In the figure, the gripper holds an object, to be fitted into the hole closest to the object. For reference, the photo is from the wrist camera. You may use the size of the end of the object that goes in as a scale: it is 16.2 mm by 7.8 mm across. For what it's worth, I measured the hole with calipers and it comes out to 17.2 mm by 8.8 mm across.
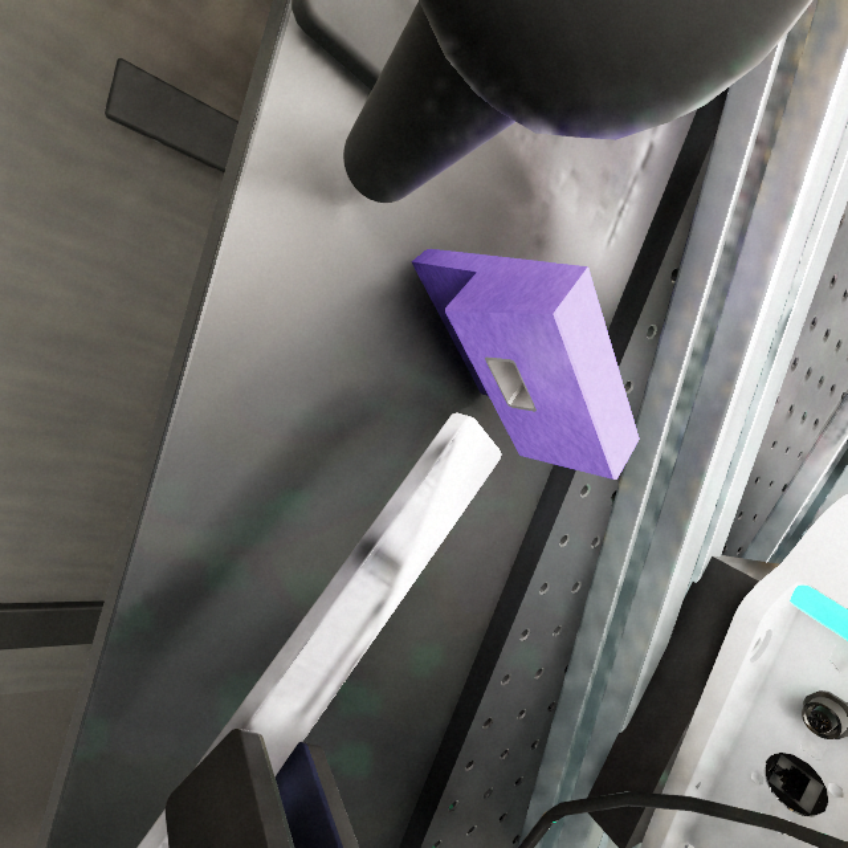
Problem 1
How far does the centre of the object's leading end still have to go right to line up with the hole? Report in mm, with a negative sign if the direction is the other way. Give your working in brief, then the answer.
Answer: Leading end at [480, 430], hole at [511, 384]
Gap along the axis ≈ 16.4 mm
Pushed straight in, it lands at [512, 386]
Its miss has a component of 1.7 px right
Scale that way ≈ 3.71 px/mm
Offset = 1.7 / 3.71 = 0.5 mm
Final answer: -0.5
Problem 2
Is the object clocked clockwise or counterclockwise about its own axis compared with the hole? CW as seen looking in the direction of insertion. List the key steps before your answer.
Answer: Across its leading end, its midline runs from [462, 412] to [496, 446]
Matched to the hole, that would run from [465, 413] to [493, 445]
So it's rolled about 8° counterclockwise
Final answer: counterclockwise
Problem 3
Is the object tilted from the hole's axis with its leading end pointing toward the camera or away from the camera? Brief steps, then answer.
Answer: If it were straight, the object would be seen about 64° from end-on
It's seen about 76° from end-on
Its tail end leans 76 - 64 = 12° away from the camera, so its leading end points toward the camera
Final answer: toward
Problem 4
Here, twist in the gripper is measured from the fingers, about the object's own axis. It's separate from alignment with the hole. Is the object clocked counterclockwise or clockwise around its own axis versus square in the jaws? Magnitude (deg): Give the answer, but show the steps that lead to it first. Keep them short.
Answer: Across its leading end, its midline runs from [462, 412] to [496, 446]
Square in the fingers, that would run from [466, 413] to [493, 445]
So it's rolled about 9° counterclockwise
Final answer: counterclockwise, 9°
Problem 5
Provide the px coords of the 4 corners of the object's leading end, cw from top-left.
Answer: [453, 409], [472, 414], [506, 450], [487, 443]
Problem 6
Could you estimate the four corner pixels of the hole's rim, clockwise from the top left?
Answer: [486, 359], [513, 362], [534, 409], [508, 404]
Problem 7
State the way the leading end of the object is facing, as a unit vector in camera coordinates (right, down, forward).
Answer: [0.59, -0.79, 0.19]
